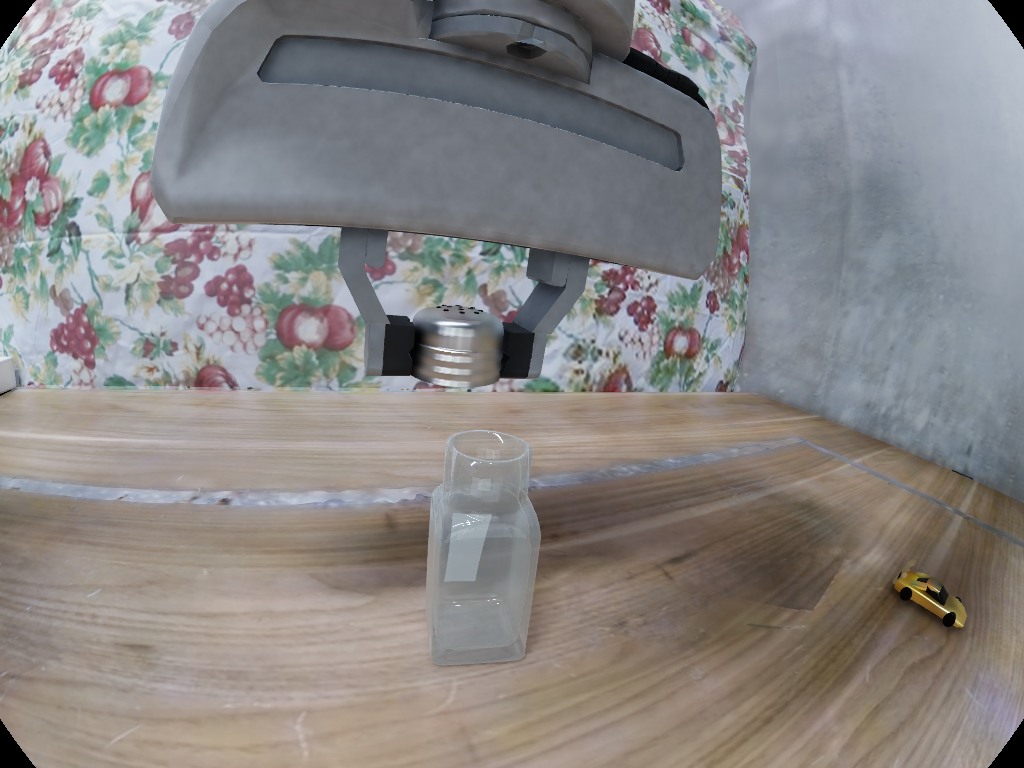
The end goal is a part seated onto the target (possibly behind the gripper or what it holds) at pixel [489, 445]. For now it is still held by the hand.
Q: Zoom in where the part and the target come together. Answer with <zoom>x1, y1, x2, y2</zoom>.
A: <zoom>290, 240, 580, 530</zoom>
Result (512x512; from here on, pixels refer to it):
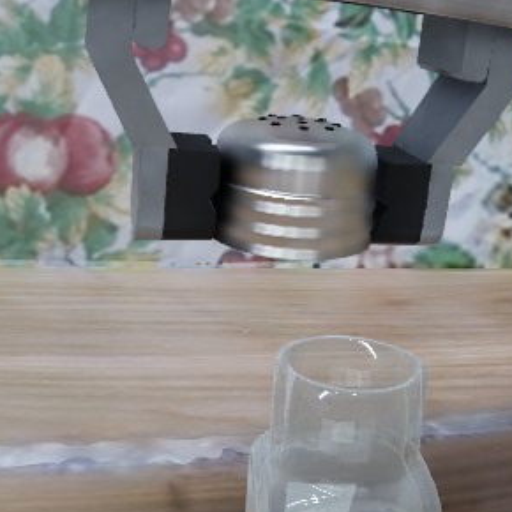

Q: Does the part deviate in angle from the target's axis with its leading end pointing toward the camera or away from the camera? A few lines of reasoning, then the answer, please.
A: If it were straight, the part would be seen about 78° from end-on
It's seen about 73° from end-on
Its rear end leans 78 - 73 = 5° toward the camera, so its leading end points away from the camera
Answer: Away

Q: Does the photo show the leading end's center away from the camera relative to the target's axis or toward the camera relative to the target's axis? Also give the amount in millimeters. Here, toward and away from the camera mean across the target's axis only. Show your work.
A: Leading end at x=288, y=231, target at x=351, y=362
Gap along the axis ≈ 23.1 mm
Pushed straight on, it lands at x=280, y=342
Its miss has a component of 14.3 px away from the camera
Scale that way ≈ 1.83 px/mm
Offset = 14.3 / 1.83 = 7.8 mm
Answer: 7.8 mm away

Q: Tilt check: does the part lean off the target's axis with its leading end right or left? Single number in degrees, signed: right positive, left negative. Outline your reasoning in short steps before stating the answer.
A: Leading end at x=288, y=231
20 mm back along its center line: x=298, y=131
If it were straight, that would be at x=297, y=130
The difference has a component of 2.3 px right
At about 5.23 px/mm, that's 2.3 / 5.23 = 0.4 mm
Its rear end leans asin(0.4 / 20) = 1° that way, so its leading end points left
Answer: -1

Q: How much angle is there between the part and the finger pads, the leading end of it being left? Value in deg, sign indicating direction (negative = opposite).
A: -1
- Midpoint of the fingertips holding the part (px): x=284, y=240
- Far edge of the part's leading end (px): x=294, y=210
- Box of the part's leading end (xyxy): [205, 208, 371, 260]
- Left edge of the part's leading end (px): x=206, y=222
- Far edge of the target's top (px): x=350, y=335
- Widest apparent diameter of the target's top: 155 px
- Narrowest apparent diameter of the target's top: 58 px
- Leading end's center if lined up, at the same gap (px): x=363, y=247
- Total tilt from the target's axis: 5°
